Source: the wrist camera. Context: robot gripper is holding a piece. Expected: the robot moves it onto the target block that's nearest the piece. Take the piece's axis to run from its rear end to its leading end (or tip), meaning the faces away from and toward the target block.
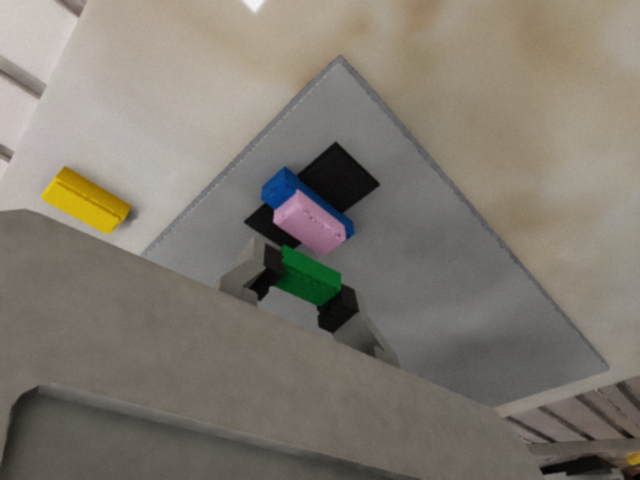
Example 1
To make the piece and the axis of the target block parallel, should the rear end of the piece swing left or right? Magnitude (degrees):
Right, 5.5°

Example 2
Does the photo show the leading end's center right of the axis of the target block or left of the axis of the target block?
Left

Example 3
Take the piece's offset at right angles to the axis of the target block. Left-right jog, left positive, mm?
-3.7 mm

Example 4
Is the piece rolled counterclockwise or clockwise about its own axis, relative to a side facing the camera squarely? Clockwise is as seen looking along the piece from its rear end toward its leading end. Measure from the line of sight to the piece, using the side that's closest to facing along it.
Clockwise

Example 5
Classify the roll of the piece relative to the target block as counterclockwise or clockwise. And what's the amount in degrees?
Counterclockwise, 10.1°

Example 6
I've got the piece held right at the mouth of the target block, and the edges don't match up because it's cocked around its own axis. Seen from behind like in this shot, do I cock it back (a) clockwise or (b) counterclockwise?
a

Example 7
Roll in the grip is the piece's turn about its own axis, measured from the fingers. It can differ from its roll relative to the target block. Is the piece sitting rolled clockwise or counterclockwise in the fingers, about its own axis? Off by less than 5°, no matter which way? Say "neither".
neither

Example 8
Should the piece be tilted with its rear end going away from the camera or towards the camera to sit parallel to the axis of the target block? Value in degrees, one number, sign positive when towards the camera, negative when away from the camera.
+2.2

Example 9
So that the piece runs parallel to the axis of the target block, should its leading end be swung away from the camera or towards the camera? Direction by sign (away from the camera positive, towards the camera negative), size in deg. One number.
+2.2

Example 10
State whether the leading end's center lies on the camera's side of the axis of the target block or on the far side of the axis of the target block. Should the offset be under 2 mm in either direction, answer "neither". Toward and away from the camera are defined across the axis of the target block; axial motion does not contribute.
Far side

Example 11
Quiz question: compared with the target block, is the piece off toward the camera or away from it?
Away from it
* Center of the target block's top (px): (311, 234)
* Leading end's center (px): (303, 268)
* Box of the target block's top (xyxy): [275, 207, 343, 257]
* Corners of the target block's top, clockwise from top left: (275, 225), (298, 207), (343, 242), (322, 257)
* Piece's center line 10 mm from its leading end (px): (302, 285)
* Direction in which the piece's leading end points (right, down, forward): [0.05, -0.73, 0.69]

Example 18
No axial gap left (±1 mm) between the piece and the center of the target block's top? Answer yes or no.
No
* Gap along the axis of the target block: 8.6 mm
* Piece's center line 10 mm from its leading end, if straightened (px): (304, 285)
